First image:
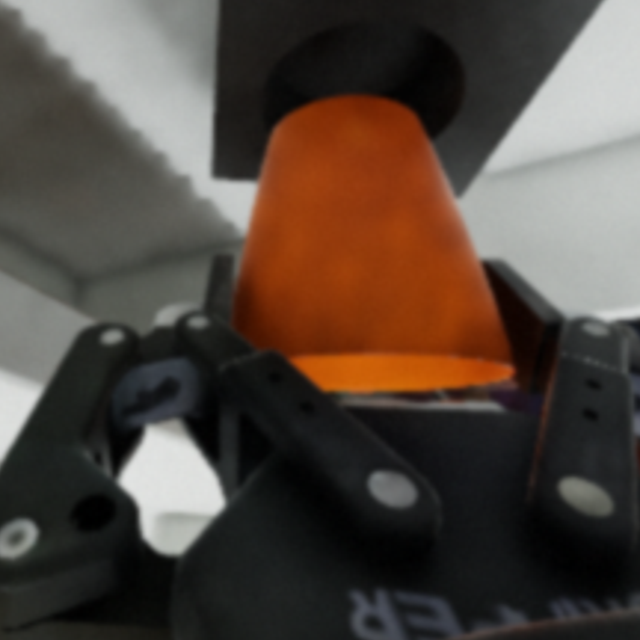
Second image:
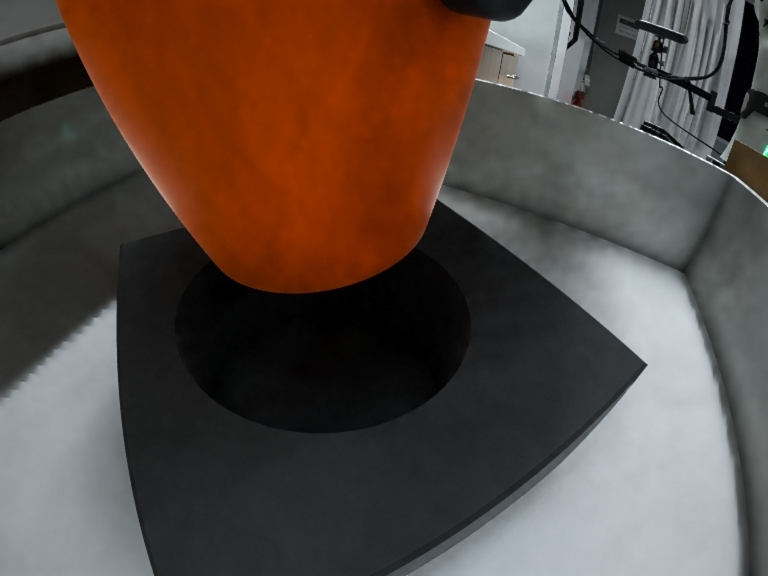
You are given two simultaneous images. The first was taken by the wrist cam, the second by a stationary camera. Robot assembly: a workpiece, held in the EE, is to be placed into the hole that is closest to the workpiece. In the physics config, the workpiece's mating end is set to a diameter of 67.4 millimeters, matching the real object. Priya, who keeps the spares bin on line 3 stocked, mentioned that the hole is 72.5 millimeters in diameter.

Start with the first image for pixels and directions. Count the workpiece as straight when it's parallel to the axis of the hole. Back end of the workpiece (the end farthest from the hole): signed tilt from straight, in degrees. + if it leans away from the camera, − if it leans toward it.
9.9°
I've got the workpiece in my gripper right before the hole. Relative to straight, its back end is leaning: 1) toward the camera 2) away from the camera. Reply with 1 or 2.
2
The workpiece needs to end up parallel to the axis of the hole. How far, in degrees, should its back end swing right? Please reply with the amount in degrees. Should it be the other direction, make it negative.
+0.8
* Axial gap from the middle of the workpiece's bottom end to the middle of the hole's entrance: 18.6 mm
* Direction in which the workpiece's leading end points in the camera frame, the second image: [0.03, 0.70, 0.72]
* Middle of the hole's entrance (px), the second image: x=322, y=298
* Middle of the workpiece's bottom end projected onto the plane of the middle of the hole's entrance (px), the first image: x=340, y=100
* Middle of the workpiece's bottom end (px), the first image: x=343, y=138
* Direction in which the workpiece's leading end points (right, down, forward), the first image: [0.02, -0.91, 0.41]
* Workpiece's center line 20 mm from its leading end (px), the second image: x=303, y=135
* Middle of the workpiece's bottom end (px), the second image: x=316, y=215
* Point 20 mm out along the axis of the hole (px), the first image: x=363, y=146
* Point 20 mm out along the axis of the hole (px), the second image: x=322, y=226
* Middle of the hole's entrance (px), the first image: x=359, y=105
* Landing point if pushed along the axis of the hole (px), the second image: x=316, y=279
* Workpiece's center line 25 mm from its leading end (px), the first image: x=348, y=204
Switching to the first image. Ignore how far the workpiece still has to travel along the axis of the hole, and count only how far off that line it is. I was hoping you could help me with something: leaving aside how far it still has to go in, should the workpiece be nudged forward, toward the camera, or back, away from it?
back
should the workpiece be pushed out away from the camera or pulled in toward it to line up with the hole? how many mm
pushed out away from the camera, 3.9 mm
